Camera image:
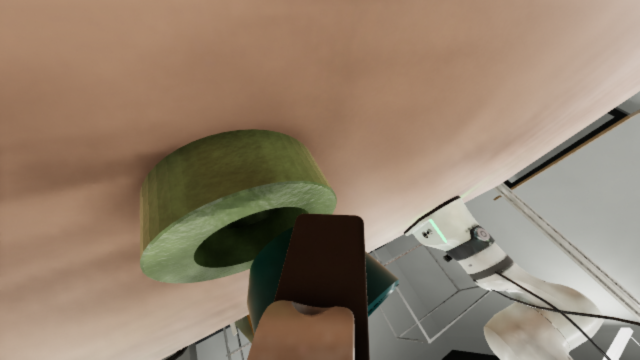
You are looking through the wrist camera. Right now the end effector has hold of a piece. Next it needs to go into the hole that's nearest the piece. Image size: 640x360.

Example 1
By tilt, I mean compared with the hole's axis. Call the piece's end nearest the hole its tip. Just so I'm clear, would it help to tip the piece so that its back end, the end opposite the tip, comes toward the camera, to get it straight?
No
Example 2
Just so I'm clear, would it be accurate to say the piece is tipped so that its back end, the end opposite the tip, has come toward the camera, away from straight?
Yes
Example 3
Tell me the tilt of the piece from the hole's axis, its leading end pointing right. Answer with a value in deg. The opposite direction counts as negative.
-9.6
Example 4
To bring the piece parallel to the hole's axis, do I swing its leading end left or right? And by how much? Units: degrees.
Right, 9.6°
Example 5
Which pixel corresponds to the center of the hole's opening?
(259, 239)
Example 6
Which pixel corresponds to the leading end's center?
(290, 252)
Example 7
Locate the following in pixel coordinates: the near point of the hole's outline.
(246, 215)
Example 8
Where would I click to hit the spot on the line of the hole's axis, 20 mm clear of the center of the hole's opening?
(271, 276)
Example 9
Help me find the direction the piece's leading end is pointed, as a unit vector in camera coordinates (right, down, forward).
[-0.59, -0.58, 0.56]
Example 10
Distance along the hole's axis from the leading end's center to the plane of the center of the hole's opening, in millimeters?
12 mm
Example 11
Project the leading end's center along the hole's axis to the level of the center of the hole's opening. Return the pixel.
(281, 231)
